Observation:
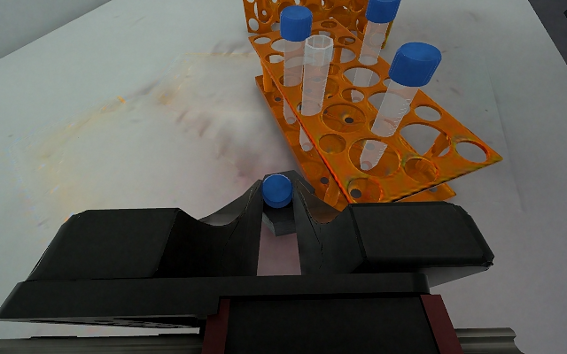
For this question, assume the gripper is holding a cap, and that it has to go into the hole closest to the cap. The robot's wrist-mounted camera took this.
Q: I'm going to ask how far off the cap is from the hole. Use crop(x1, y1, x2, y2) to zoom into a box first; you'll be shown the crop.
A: crop(230, 140, 330, 240)
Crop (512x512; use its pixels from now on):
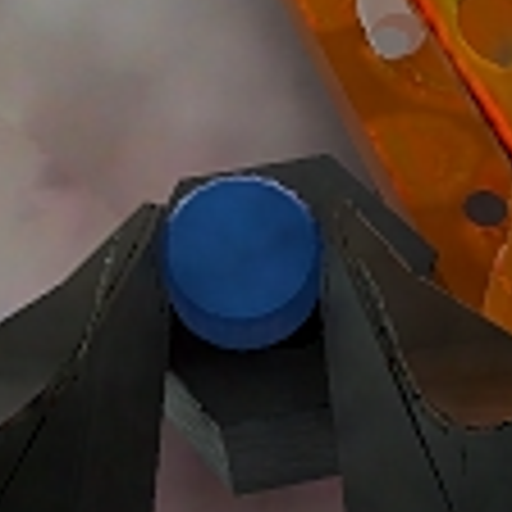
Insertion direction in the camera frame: [0.04, 0.55, 0.84]
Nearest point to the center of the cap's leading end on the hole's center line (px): [277, 270]
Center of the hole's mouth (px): [278, 278]
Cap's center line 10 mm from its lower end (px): [241, 252]
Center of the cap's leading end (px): [244, 273]

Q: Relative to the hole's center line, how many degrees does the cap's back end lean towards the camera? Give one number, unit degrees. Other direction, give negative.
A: 13
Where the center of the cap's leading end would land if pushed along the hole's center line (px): [245, 282]
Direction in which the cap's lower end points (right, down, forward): [0.01, 0.34, 0.94]
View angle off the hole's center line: 29°
